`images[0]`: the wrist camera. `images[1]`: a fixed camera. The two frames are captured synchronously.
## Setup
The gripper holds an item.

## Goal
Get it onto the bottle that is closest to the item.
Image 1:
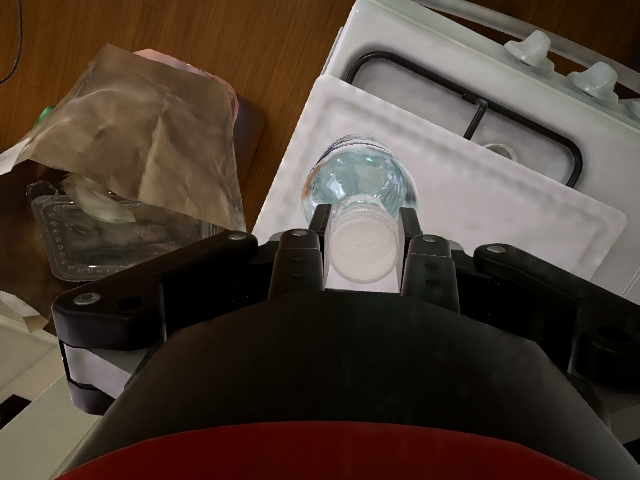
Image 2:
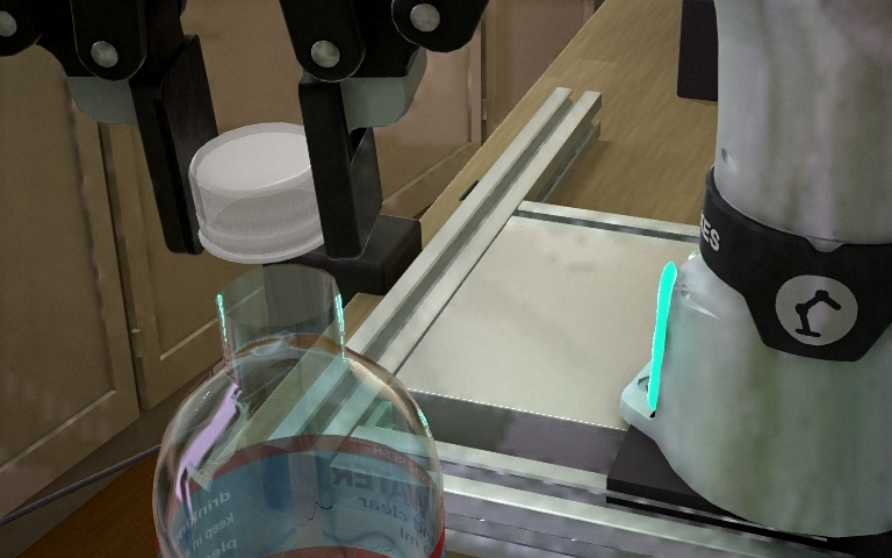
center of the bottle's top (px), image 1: x=362, y=228
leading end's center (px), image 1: x=363, y=238
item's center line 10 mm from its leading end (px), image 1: x=363, y=247
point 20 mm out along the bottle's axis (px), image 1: x=363, y=240
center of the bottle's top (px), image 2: x=278, y=294
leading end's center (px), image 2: x=271, y=221
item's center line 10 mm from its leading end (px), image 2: x=262, y=177
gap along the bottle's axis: 16 mm
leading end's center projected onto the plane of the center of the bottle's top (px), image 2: x=279, y=294
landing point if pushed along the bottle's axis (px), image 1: x=362, y=228

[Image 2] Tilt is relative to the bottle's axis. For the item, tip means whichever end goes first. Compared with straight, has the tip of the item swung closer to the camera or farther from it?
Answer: farther

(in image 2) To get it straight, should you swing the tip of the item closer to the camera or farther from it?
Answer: closer

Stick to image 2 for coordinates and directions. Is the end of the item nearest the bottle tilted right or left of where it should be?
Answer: right

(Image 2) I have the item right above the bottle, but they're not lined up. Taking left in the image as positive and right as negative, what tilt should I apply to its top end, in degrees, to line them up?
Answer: -5°

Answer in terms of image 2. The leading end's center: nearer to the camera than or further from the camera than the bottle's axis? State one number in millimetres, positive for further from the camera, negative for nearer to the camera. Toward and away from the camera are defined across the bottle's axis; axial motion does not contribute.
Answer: 0

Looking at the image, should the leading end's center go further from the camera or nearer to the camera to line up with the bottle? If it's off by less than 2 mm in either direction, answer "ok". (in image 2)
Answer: ok
